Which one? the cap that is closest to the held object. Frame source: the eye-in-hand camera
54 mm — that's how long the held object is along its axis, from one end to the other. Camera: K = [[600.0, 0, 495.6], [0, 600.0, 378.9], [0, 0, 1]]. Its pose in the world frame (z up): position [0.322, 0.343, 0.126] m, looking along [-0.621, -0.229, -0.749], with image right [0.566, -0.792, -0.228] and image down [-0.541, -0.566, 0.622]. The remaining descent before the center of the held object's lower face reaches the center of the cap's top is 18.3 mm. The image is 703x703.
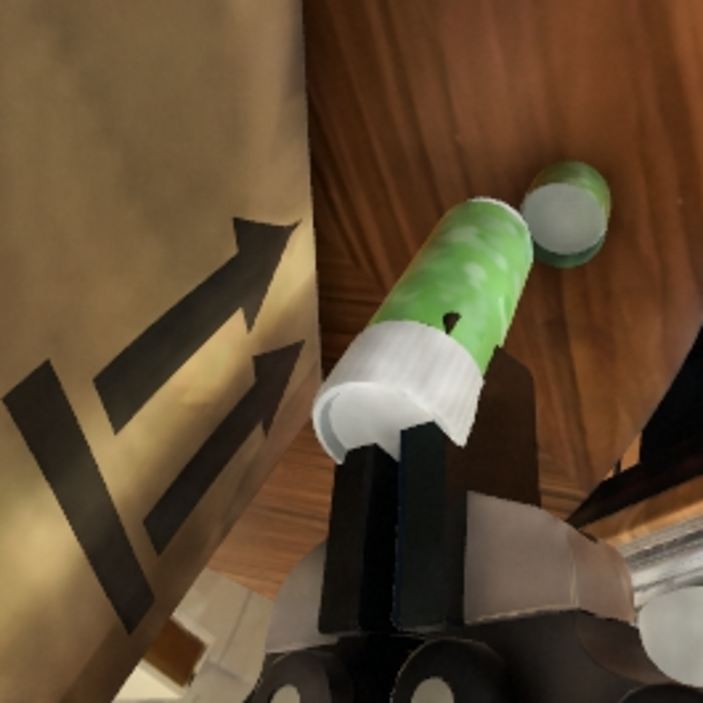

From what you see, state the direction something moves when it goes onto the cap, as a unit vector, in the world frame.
[0.00, 0.00, -1.00]
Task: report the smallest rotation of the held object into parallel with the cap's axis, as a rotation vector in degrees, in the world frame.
[0, 0, 0]
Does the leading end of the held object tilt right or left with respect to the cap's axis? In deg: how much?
0.6° left
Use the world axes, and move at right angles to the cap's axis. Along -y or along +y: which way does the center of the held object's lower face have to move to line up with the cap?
-y
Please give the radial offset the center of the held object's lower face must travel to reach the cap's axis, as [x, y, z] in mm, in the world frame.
[4.3, -10.9, 0.0]
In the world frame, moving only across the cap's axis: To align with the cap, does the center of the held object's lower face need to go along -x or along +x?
+x
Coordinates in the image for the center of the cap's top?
(563, 217)
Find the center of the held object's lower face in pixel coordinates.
(489, 237)
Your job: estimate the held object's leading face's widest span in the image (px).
88
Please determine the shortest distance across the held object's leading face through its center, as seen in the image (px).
77
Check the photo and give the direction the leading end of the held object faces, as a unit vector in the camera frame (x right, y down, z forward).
[0.22, -0.62, 0.75]
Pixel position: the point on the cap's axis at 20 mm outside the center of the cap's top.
(547, 262)
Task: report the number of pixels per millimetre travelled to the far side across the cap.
4.5
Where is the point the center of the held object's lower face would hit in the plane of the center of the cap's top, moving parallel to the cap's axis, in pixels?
(509, 198)
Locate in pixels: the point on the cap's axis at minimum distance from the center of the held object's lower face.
(549, 258)
